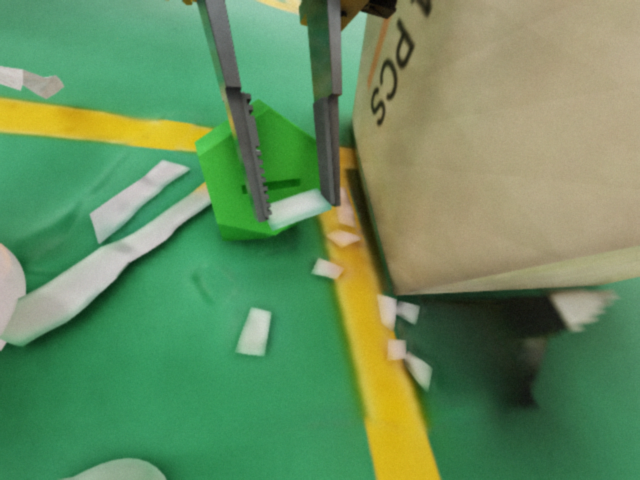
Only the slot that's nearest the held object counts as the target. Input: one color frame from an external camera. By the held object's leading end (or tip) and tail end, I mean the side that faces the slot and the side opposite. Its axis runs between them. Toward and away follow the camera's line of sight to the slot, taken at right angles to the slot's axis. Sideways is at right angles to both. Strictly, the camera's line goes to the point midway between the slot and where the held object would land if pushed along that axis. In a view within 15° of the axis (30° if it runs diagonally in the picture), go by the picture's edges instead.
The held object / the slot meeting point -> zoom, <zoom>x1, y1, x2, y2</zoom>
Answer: <zoom>180, 110, 320, 250</zoom>
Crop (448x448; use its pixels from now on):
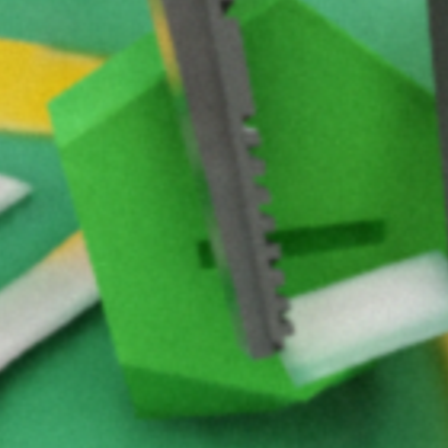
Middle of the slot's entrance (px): (297, 242)
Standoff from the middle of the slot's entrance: 21.9 mm
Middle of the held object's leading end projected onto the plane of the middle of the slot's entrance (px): (314, 231)
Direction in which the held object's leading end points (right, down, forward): [-0.47, -0.65, 0.60]
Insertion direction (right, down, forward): [-0.47, -0.63, 0.62]
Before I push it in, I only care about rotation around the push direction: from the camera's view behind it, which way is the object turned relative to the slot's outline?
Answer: Counterclockwise
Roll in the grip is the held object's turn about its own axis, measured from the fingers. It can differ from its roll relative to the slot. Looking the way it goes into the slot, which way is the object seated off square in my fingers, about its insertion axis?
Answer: Counterclockwise
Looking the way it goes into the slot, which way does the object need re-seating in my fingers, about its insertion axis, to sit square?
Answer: Clockwise
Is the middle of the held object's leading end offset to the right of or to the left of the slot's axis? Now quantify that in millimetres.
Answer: Right, 4.2 mm
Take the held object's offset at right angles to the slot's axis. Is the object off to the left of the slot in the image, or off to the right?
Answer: It's off to the right.
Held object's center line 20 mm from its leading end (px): (396, 341)
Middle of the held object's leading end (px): (352, 282)
